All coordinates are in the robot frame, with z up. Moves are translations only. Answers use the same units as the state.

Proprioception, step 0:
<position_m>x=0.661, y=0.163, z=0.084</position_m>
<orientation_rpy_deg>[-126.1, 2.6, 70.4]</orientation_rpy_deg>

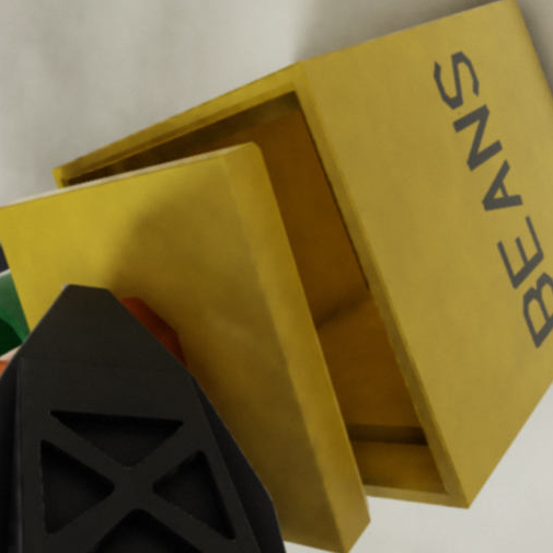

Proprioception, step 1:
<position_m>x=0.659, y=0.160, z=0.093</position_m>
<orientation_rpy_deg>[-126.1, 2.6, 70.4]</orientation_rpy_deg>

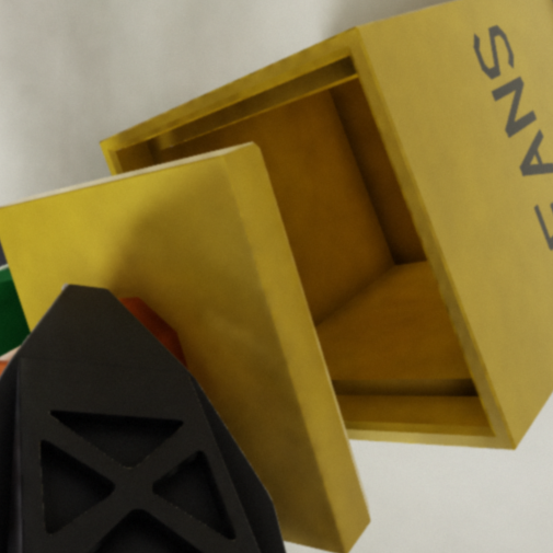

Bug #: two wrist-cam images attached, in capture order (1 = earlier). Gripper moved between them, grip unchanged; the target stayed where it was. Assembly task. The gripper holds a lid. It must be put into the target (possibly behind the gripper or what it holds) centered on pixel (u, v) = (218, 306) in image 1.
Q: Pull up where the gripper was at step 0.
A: x=0.661, y=0.163, z=0.084
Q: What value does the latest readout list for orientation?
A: [-126.1, 2.6, 70.4]
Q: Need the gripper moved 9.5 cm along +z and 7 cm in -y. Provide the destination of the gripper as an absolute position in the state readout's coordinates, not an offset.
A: x=0.659, y=0.090, z=0.188
